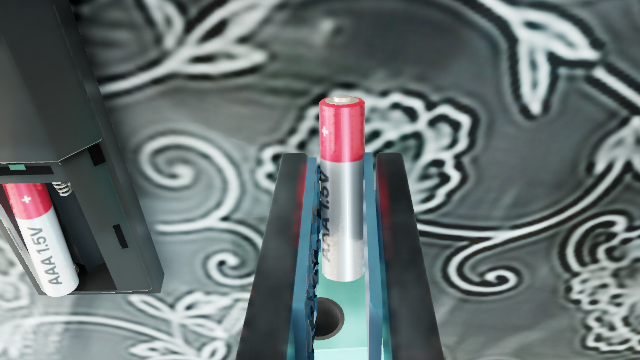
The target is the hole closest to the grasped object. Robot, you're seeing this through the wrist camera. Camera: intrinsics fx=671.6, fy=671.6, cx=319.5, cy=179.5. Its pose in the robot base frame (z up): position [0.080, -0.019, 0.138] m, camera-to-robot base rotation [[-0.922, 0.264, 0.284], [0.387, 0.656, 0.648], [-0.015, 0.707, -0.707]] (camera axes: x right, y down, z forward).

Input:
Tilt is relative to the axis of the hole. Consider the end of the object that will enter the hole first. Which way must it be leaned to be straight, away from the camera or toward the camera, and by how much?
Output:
Away from the camera, 25°
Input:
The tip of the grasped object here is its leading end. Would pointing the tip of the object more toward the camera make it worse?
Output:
Yes
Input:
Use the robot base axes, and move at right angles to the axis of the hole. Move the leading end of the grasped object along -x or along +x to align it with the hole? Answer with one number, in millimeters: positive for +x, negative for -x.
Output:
6.2
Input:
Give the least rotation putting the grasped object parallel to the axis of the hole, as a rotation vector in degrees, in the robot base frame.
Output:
[-24, 9, 0]
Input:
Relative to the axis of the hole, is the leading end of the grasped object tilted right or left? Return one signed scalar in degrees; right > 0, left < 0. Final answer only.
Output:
-1
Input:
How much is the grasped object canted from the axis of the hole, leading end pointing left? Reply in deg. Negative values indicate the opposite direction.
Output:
1
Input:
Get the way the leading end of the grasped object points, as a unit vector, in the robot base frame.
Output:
[0.33, 0.84, 0.43]
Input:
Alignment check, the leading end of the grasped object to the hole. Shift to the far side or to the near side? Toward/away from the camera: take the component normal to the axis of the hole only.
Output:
Far side
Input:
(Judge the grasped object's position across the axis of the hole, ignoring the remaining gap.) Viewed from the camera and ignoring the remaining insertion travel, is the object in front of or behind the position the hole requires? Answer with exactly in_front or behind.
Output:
in_front
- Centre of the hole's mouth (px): x=319, y=318
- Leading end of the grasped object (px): x=343, y=273
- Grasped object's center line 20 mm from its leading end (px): x=342, y=197
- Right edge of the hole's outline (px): x=340, y=317
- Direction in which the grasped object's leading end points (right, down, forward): [0.02, 0.94, 0.34]
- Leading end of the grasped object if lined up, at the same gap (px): x=316, y=272
